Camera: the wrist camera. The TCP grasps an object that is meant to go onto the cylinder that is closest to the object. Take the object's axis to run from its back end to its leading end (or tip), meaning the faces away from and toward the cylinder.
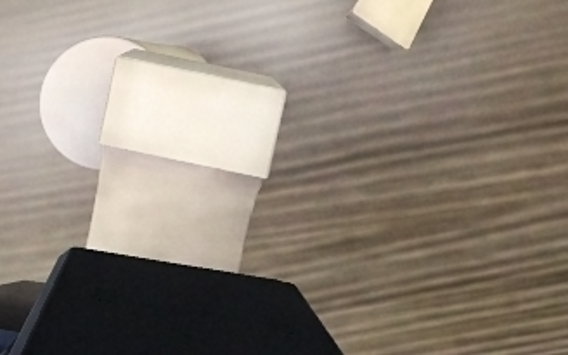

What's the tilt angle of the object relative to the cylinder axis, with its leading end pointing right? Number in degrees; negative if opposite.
-7.0

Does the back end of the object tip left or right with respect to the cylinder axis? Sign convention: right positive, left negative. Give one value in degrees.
7.0

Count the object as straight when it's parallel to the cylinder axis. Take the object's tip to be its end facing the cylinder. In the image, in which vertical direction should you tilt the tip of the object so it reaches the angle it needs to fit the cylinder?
Down

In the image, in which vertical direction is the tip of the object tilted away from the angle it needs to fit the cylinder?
Up

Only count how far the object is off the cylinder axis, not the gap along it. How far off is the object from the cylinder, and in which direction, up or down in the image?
21.2 mm down

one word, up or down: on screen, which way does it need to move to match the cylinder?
up
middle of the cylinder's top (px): [103, 103]
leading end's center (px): [171, 209]
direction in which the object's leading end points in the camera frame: [0.07, -0.07, 1.00]
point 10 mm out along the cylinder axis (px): [91, 106]

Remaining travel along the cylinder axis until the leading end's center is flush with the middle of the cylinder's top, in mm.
Hard to tell when looking along the axis: probably 0 to 10 mm. A side view would settle it.
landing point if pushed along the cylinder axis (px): [175, 204]
